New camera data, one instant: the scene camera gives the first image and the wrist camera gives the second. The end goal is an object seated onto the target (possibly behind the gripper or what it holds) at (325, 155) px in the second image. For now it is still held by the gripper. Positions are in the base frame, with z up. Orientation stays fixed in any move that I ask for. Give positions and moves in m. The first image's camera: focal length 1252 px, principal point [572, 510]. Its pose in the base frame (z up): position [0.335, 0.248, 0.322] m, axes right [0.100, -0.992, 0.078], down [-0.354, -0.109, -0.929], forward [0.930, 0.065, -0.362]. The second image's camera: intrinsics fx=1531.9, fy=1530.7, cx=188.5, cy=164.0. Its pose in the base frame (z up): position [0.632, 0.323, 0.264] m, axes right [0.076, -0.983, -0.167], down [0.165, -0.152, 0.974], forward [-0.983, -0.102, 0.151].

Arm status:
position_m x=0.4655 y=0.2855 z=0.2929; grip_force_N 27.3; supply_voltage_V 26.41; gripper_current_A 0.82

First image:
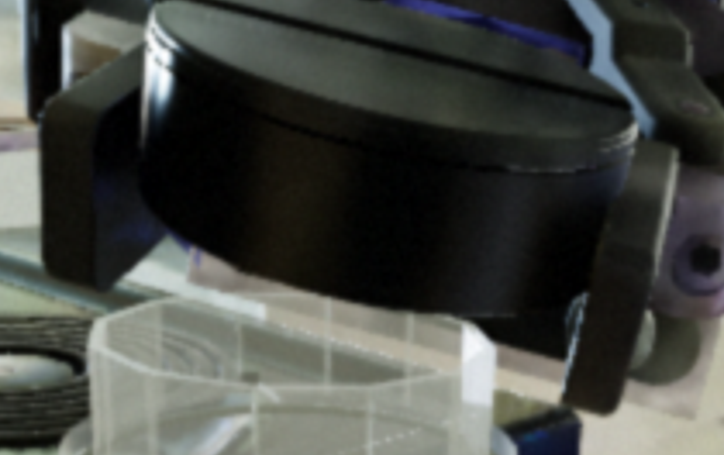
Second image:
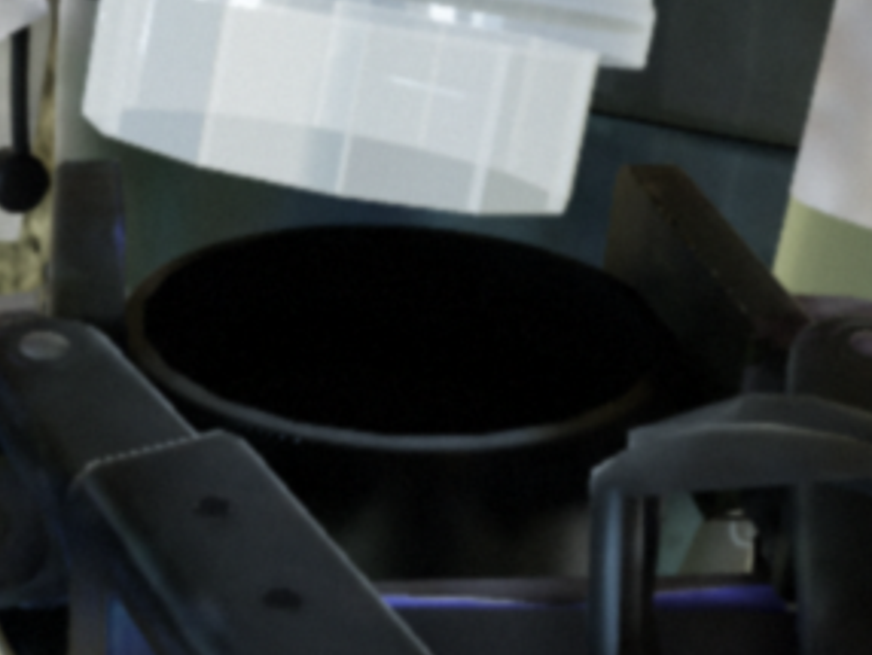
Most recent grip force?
27.3 N
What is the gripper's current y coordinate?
0.2855 m
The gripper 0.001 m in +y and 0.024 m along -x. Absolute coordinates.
x=0.4415 y=0.2865 z=0.2929
